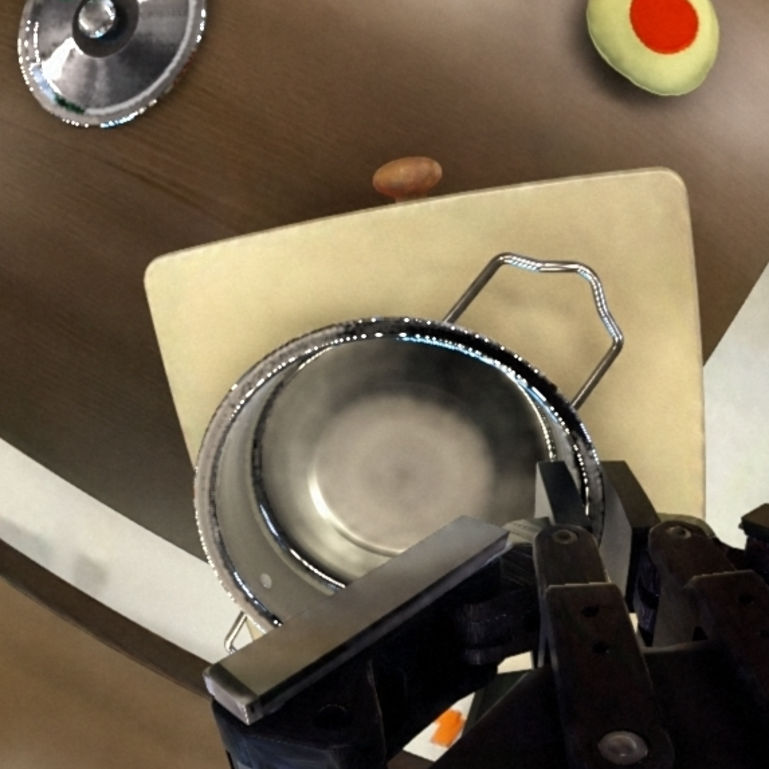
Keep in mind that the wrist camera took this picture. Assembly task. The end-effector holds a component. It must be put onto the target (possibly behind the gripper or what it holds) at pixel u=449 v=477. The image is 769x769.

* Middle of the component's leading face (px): x=403, y=474
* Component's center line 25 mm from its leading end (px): x=396, y=517
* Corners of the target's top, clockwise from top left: x=134, y=265, x=686, y=167, x=703, y=638, x=272, y=694
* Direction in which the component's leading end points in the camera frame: [0.03, -0.30, 0.95]
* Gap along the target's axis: 2.5 mm
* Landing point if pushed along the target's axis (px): x=403, y=470
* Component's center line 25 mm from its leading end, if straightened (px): x=396, y=517
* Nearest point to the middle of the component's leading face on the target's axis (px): x=449, y=481

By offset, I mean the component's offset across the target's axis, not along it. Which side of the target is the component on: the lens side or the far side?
the lens side

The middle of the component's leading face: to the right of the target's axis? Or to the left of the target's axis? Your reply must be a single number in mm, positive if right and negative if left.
-12.8

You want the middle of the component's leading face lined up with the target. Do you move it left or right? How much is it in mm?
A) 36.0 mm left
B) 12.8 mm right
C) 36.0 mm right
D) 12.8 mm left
B

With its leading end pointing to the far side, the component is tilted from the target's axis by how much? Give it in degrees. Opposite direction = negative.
0.2
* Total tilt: 0.2°
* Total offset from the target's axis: 12.9 mm
